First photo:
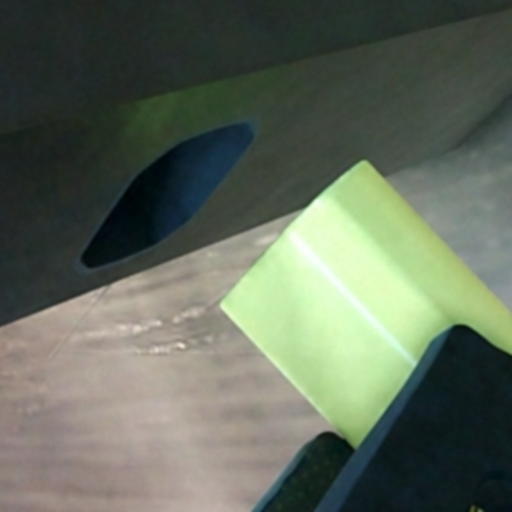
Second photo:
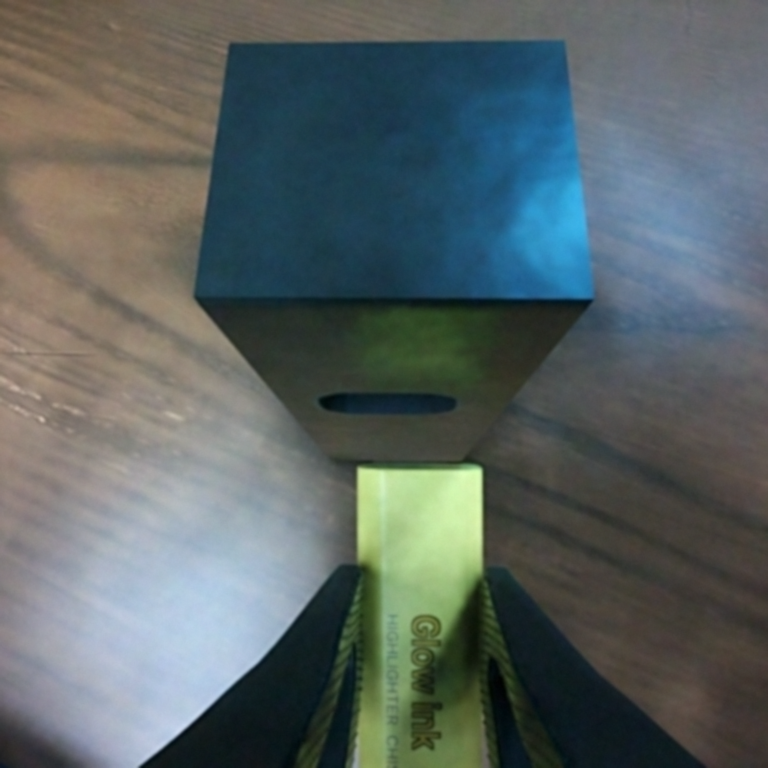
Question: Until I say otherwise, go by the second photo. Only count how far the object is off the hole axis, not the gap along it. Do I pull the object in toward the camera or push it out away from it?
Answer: Pull it in toward the camera, 6 mm.

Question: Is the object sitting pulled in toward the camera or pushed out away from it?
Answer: Pushed out away from the camera, 6 mm.

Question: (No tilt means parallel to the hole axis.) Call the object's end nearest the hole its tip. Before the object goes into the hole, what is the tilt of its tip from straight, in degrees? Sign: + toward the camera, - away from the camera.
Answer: +12.9°

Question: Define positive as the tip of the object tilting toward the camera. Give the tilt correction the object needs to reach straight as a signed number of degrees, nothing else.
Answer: -12.9

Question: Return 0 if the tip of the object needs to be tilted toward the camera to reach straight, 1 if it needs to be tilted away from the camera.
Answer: 1

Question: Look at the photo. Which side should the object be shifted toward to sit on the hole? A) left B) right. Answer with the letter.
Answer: A

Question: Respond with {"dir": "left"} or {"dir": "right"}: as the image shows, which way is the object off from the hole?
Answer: {"dir": "right"}

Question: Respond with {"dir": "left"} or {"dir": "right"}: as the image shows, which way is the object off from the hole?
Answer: {"dir": "right"}
